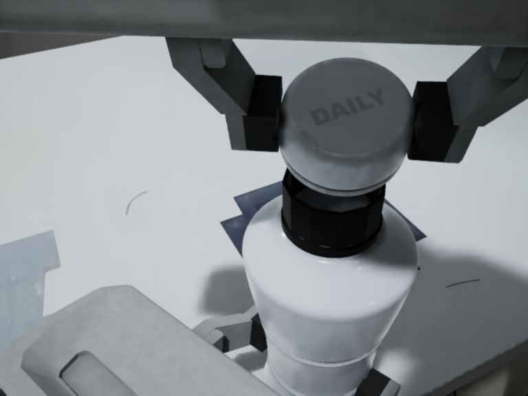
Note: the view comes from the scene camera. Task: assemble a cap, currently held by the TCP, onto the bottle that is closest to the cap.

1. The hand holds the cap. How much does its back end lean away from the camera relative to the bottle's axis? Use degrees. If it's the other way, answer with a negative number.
-23
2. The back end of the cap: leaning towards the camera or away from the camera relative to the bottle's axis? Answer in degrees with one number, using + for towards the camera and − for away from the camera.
+23
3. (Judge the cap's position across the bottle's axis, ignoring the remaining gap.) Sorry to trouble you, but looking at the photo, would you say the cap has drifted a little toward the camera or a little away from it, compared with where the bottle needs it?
away
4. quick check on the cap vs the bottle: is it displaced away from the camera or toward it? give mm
away from the camera, 4.6 mm
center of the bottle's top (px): (334, 179)
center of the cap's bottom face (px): (341, 141)
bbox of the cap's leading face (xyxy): [279, 91, 405, 197]
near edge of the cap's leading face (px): (335, 196)
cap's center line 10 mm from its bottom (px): (344, 122)
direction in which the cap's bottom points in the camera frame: [0.07, 0.43, 0.90]
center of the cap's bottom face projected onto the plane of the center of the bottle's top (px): (338, 171)
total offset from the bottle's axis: 4.8 mm
